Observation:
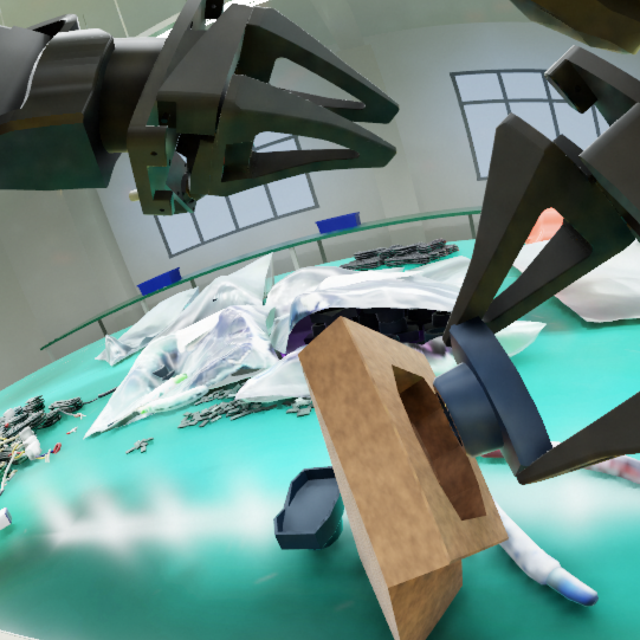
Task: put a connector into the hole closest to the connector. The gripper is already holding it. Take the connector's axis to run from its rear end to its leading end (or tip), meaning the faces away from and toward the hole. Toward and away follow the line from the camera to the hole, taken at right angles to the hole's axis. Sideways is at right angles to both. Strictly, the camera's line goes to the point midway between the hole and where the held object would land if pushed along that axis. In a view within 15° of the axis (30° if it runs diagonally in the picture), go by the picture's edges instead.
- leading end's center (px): (449, 419)
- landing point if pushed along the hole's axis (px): (432, 429)

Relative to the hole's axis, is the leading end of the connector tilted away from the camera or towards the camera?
towards

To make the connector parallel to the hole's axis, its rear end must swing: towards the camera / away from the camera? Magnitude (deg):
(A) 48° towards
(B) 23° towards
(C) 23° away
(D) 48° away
B
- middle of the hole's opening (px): (441, 440)
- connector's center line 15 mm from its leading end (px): (491, 400)

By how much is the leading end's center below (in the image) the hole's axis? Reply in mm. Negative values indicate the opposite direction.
-5

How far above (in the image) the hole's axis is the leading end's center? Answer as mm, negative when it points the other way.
5

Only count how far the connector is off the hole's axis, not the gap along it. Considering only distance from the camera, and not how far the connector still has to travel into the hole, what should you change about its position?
Move it farther from the camera
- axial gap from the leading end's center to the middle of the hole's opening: 7 mm
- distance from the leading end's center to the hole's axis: 5 mm
